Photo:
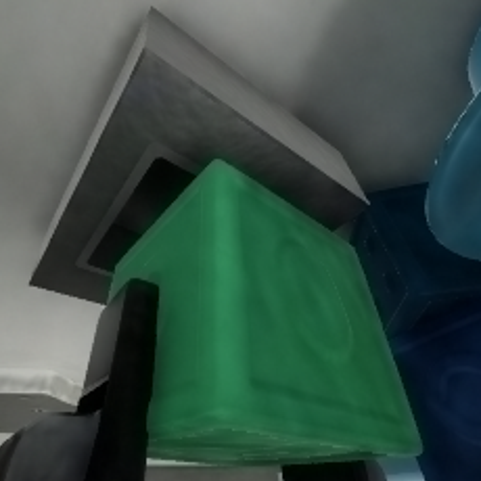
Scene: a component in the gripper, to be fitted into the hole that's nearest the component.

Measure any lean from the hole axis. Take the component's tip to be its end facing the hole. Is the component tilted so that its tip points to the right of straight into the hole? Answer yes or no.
yes
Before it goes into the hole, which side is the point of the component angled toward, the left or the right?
It's angled toward the right.
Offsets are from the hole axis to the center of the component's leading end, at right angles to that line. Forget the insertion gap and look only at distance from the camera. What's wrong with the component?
Too close to the camera.
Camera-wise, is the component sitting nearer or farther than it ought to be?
nearer
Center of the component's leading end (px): (228, 254)
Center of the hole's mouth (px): (187, 247)
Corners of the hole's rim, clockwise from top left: (157, 154), (298, 230), (204, 302), (84, 263)
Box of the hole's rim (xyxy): [84, 154, 298, 302]
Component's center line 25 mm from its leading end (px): (232, 329)
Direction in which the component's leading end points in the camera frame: [0.02, -0.79, 0.61]
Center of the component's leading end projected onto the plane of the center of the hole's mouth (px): (224, 225)
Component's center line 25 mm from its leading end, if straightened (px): (238, 327)
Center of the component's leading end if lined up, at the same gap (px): (188, 276)
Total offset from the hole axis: 17.2 mm
